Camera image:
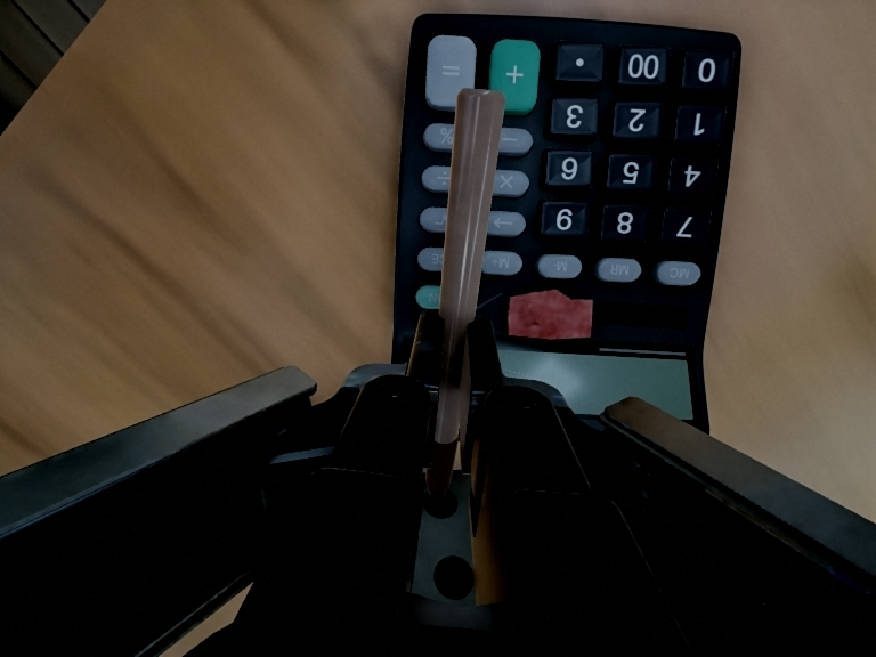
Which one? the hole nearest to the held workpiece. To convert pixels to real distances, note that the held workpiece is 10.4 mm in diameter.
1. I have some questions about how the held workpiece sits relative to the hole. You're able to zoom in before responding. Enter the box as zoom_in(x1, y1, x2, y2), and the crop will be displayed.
zoom_in(380, 410, 500, 530)
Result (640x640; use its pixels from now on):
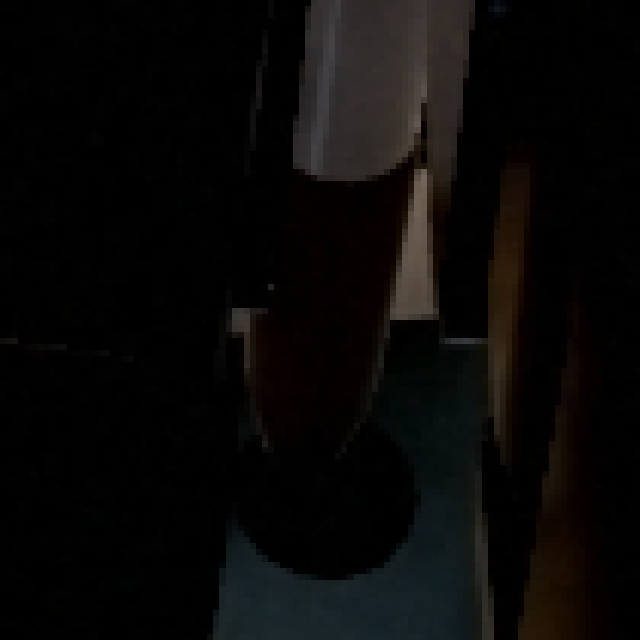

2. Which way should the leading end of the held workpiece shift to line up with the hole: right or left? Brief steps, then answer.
Leading end at [300, 467], hole at [324, 490]
Gap along the axis ≈ 2.1 mm
Pushed straight in, it lands at [298, 486]
Its miss has a component of 26.3 px left
Scale that way ≈ 14.37 px/mm
Offset = 26.3 / 14.37 = 1.8 mm
So: Right

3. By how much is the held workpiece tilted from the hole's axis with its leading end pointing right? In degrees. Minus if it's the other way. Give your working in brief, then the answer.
Leading end at [300, 467]
30 mm back along its center line: [335, 169]
If it were straight, that would be at [336, 169]
The difference has a component of 1.4 px left
At about 16.3 px/mm, that's 1.4 / 16.3 = 0.1 mm
Its rear end leans asin(0.1 / 30) = 0° that way
So: 0
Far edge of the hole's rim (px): [334, 409]
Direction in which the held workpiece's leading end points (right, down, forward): [-0.07, 0.85, 0.52]
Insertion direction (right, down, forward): [-0.08, 0.85, 0.52]
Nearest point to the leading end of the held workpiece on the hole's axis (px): [327, 471]
